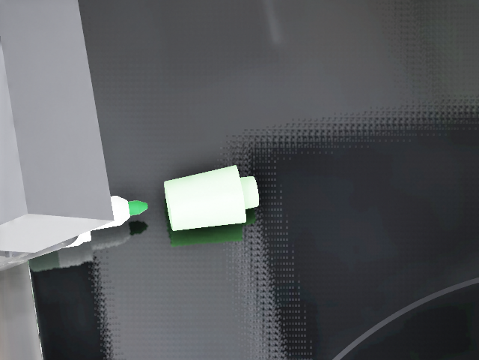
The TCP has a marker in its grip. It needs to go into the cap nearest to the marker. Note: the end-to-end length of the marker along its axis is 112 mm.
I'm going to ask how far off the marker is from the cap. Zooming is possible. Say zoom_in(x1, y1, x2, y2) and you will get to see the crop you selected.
zoom_in(80, 160, 180, 260)
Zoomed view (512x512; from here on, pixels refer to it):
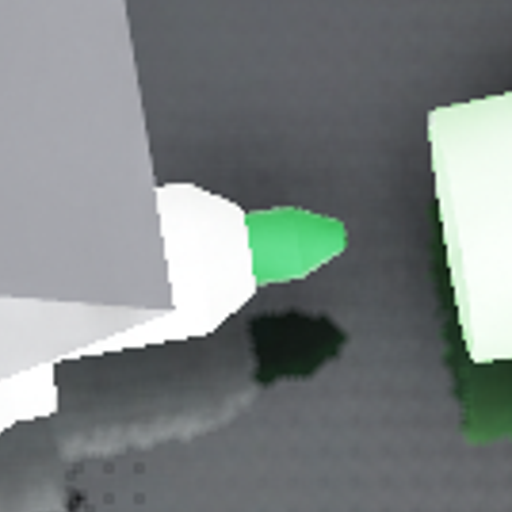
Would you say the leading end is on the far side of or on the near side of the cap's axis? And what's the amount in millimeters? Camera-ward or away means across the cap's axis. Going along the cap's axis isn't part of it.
Can't tell exactly from this view: probably between 15 mm to the near side and 2 mm to the far side. I'd look again from closer, or from another side.
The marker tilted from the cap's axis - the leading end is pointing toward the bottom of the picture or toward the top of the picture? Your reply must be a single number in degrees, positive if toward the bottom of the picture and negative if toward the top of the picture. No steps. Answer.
1
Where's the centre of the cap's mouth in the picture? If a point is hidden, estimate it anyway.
(452, 236)
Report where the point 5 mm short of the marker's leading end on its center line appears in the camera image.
(263, 247)
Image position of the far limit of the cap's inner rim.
(445, 237)
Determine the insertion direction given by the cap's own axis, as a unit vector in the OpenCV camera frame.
[0.98, -0.17, 0.10]
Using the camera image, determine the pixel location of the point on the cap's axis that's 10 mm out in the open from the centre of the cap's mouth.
(291, 264)
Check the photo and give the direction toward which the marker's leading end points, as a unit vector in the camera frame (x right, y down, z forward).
[0.98, -0.16, 0.11]
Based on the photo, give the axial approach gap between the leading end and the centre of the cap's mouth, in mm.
7
